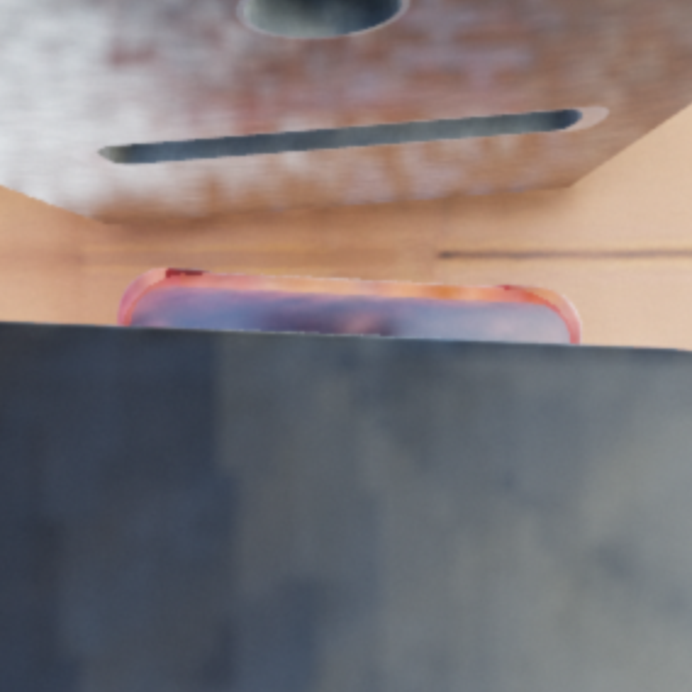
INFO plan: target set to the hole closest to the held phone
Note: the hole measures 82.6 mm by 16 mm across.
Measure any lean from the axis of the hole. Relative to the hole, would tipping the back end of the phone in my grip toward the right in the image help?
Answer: Yes

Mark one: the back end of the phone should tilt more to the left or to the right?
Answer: right

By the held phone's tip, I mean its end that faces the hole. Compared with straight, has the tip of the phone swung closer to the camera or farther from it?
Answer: farther

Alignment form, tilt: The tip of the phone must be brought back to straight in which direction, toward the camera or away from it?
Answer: The tip must be brought back 1.9° toward the camera.

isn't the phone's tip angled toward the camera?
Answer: no

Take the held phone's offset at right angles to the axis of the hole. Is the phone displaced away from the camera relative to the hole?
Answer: No

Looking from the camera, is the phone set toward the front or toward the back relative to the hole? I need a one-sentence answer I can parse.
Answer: It is set toward the front.

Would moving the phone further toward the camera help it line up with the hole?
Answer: No
